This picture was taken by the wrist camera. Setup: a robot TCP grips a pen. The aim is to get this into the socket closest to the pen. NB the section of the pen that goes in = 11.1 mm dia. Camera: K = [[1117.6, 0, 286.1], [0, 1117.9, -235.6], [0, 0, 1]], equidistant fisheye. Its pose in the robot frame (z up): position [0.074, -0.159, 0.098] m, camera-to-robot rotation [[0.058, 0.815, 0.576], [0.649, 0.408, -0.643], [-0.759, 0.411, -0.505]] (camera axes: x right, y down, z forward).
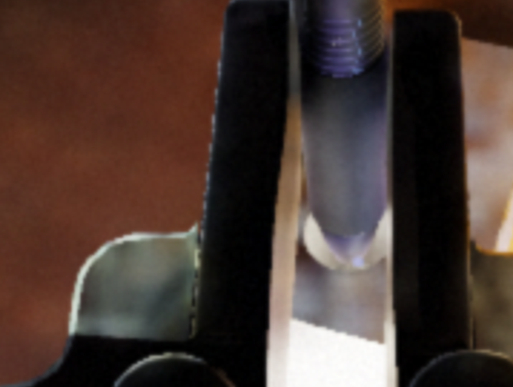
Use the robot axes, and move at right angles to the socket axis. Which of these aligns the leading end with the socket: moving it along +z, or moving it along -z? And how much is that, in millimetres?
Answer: -z, 4.2 mm

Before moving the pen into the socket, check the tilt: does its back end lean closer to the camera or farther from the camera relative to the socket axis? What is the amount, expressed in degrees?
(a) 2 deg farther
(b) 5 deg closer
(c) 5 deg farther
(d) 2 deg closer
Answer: b

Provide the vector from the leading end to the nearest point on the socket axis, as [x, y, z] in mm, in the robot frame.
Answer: [0.0, -4.8, -4.2]

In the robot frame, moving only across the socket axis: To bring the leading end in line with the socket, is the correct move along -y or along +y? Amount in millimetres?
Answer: -y, 4.8 mm

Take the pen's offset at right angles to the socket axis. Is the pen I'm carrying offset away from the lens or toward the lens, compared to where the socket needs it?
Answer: It's offset toward the lens.
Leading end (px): (350, 264)
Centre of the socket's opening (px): (349, 232)
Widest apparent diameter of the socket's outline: 90 px
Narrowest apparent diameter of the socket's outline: 75 px
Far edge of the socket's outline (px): (347, 195)
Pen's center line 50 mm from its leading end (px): (343, 94)
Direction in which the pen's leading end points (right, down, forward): [0.06, 0.77, 0.64]

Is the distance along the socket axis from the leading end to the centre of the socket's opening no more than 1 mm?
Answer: Yes
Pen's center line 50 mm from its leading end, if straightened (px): (343, 68)
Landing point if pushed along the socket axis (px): (350, 266)
